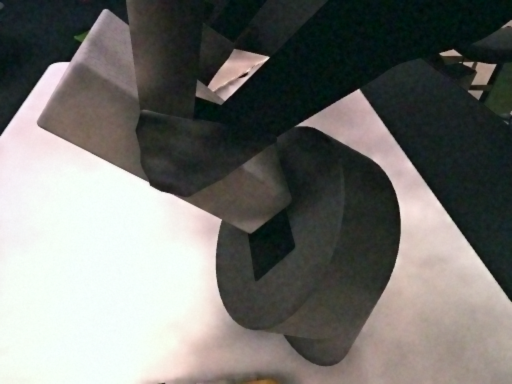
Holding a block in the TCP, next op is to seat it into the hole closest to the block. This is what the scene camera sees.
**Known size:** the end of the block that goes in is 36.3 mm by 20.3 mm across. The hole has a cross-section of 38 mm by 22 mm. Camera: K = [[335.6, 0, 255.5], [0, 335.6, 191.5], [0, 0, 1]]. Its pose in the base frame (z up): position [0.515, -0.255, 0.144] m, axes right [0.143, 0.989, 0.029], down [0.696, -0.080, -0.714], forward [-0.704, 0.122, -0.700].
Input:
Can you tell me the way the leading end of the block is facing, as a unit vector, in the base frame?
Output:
[0.00, 0.72, -0.69]

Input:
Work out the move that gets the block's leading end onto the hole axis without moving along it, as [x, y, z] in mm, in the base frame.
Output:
[12.6, -3.2, -5.0]

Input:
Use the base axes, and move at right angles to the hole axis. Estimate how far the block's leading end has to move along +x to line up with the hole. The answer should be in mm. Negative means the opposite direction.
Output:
12.6

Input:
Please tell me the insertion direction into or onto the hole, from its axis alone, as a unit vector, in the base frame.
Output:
[0.00, 0.84, -0.54]

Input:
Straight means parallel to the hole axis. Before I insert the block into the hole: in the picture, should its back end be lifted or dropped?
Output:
Dropped

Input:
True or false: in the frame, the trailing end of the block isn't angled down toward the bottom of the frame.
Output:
True

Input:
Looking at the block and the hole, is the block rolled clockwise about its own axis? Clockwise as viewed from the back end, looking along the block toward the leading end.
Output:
No

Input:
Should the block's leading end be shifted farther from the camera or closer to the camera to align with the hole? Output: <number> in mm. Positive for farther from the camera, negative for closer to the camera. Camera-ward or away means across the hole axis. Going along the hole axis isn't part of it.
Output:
-6.3

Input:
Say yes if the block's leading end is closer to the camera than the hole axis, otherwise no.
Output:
No

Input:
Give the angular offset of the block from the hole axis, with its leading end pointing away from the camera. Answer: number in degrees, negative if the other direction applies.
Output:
7

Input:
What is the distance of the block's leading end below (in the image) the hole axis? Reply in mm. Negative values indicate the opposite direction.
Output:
-12.4

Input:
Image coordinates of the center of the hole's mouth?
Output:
[265, 220]

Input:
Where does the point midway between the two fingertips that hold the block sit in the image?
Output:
[164, 137]

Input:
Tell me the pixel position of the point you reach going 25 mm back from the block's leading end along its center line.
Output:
[210, 149]

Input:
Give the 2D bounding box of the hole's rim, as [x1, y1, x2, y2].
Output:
[242, 165, 295, 283]

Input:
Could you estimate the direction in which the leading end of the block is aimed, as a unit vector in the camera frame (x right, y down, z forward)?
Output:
[0.70, 0.43, 0.57]

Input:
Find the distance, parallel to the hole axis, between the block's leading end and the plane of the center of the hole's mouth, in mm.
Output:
2.9 mm

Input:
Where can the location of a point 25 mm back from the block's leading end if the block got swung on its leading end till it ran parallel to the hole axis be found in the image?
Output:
[202, 158]

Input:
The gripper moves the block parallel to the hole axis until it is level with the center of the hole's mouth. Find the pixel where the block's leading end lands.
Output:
[268, 185]

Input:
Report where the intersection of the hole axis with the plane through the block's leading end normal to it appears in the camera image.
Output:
[258, 218]
